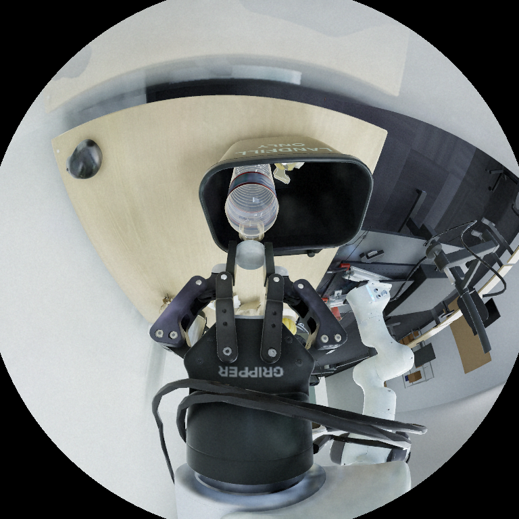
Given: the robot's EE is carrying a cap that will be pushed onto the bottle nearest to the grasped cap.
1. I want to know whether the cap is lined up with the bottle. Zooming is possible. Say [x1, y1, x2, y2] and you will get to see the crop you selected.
[210, 190, 310, 290]
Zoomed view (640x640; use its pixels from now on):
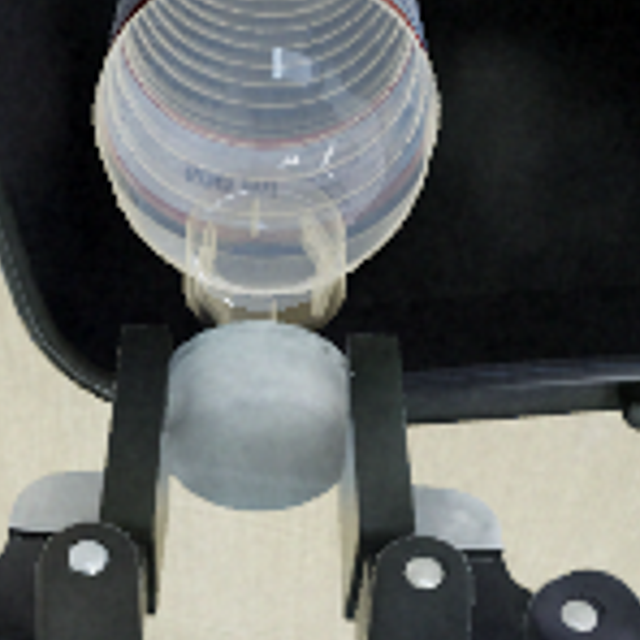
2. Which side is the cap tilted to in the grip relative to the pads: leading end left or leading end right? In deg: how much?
0°
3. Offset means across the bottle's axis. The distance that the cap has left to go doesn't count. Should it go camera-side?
Yes.
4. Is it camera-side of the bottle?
No.
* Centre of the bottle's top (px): (265, 287)
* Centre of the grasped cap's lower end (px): (258, 393)
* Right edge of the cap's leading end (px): (358, 393)
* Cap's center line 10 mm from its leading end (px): (257, 444)
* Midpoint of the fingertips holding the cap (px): (260, 376)
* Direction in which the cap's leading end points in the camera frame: [-0.02, -0.75, 0.66]
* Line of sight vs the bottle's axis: 40°
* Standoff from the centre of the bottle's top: 19 mm
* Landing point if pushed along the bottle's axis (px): (259, 306)
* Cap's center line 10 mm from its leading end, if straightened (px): (258, 443)
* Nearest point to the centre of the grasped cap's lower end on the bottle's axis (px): (264, 374)
